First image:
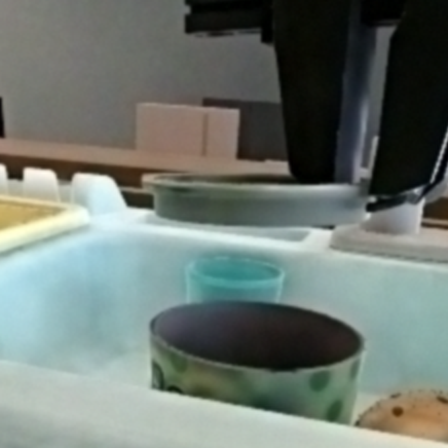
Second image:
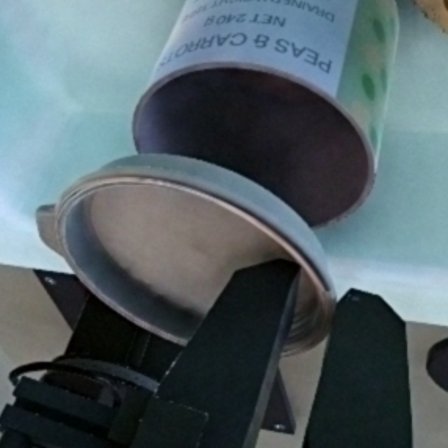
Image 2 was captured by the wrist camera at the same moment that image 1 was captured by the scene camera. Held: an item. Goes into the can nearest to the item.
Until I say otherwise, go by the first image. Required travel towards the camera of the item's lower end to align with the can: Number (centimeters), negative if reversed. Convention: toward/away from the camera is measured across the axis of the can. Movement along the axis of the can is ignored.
0.49
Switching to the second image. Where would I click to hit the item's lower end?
[200, 245]
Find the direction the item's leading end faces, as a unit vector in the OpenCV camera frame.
[0.36, -0.72, 0.59]
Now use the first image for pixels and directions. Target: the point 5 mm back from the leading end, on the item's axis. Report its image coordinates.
[261, 195]
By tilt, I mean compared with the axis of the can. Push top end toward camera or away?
toward
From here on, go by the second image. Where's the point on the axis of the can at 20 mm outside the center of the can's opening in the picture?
[229, 219]
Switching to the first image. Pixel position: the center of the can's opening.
[256, 330]
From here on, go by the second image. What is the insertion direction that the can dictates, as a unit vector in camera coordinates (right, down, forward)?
[0.29, -0.75, 0.59]
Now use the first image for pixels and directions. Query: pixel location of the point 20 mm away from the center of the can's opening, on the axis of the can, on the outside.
[264, 261]
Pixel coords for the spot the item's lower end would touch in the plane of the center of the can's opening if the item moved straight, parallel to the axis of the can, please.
[249, 324]
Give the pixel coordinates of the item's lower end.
[260, 214]
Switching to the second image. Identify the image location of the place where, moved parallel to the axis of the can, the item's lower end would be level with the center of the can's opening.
[233, 145]
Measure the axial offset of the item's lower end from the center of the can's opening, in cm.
3.14 cm
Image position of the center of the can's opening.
[248, 158]
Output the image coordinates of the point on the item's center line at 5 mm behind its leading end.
[192, 263]
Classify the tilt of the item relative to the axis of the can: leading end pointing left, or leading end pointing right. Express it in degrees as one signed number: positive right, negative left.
4.3
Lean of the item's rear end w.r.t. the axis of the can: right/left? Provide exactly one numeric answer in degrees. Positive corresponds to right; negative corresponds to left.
-4.3
